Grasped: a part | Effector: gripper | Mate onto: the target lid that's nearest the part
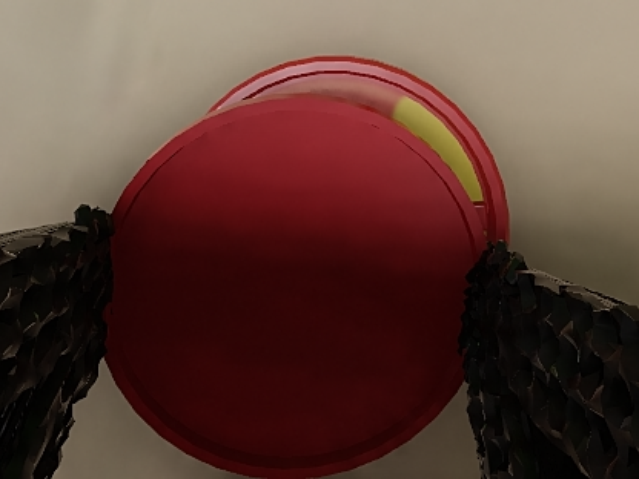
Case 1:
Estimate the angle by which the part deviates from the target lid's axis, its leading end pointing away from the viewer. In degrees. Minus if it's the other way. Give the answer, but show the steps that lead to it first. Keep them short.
Leading end at (295, 278)
10 mm back along its center line: (296, 317)
If it were straight, that would be at (285, 311)
The difference has a component of 3.0 px away from the viewer
At about 8.39 px/mm, that's 3.0 / 8.39 = 0.4 mm
Its back end leans asin(0.4 / 10) = 2° that way, so its leading end points toward the viewer
So: -2
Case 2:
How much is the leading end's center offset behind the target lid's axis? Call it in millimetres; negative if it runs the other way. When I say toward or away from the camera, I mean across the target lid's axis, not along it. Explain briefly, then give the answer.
Leading end at (295, 278), target lid at (334, 230)
Gap along the axis ≈ 8.1 mm
Pushed straight on, it lands at (302, 256)
Its miss has a component of 34.0 px away from the viewer
Scale that way ≈ 6.88 px/mm
Offset = 34.0 / 6.88 = 4.9 mm
So: +4.9
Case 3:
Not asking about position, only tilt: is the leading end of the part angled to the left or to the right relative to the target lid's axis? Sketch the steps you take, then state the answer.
Leading end at (295, 278)
10 mm back along its center line: (296, 317)
If it were straight, that would be at (285, 311)
The difference has a component of 11.9 px to the right
At about 8.55 px/mm, that's 11.9 / 8.55 = 1.4 mm
Its back end leans asin(1.4 / 10) = 8° that way, so its leading end points to the left
So: Left
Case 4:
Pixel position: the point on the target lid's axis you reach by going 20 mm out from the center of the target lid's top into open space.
(322, 285)
